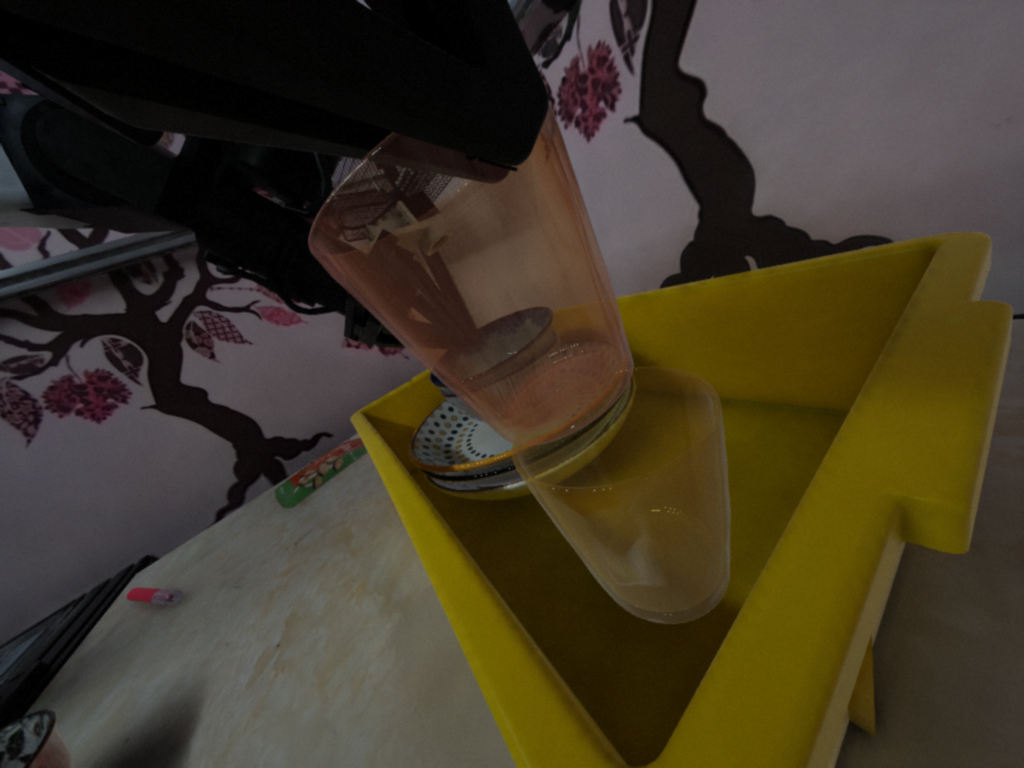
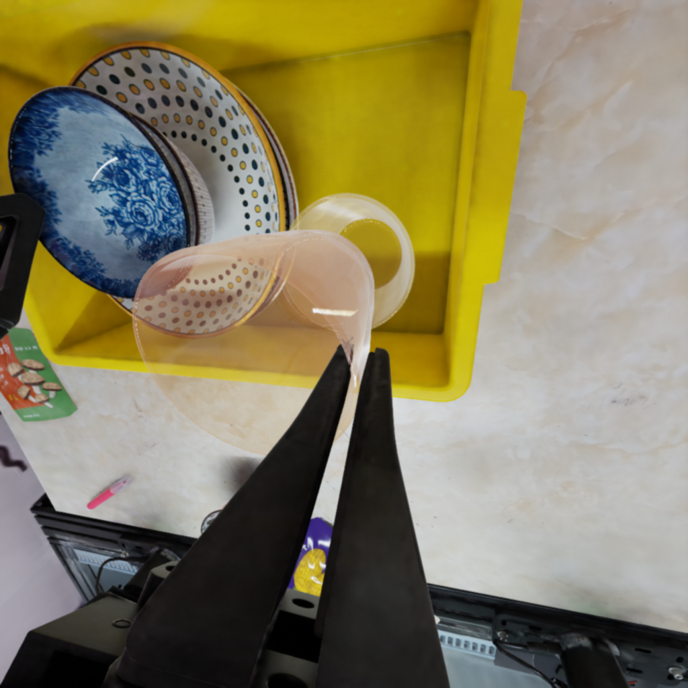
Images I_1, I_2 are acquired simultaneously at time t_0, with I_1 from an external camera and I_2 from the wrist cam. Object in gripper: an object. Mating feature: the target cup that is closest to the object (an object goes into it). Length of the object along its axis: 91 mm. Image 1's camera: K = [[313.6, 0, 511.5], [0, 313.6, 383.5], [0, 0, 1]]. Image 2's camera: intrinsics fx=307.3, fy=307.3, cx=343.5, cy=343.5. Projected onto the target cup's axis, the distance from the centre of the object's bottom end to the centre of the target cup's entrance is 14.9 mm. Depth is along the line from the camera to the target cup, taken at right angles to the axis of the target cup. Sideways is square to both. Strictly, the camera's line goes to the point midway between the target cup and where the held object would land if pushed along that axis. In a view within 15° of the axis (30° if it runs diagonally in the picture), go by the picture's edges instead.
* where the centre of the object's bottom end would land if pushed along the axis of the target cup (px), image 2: (329, 280)
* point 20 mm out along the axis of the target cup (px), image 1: (586, 375)
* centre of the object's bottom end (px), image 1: (562, 393)
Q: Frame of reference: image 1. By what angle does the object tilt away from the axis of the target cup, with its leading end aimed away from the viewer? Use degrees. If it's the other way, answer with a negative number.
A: 4
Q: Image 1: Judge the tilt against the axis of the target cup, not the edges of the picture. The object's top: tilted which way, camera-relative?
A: Toward the camera.
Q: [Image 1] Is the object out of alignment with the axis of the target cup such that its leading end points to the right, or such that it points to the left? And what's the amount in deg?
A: right, 8°
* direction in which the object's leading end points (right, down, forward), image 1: [0.54, 0.76, 0.35]
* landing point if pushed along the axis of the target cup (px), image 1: (574, 421)
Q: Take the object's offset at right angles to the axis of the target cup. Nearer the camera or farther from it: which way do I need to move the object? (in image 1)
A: Nearer the camera.
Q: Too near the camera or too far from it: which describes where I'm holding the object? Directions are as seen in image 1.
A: Too far from it.
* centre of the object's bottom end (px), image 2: (322, 284)
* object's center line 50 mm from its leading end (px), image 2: (287, 321)
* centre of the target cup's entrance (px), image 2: (344, 268)
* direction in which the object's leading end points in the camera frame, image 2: [0.26, -0.49, 0.83]
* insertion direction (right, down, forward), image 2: [0.23, -0.36, 0.90]
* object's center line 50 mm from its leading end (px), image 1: (496, 290)
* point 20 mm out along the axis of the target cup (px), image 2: (336, 273)
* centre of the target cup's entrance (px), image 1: (602, 415)
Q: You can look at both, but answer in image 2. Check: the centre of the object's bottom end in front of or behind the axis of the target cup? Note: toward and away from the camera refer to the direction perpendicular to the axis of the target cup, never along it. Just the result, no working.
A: behind
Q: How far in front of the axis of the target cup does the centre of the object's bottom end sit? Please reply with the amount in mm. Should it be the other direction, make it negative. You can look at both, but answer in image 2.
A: -12.2
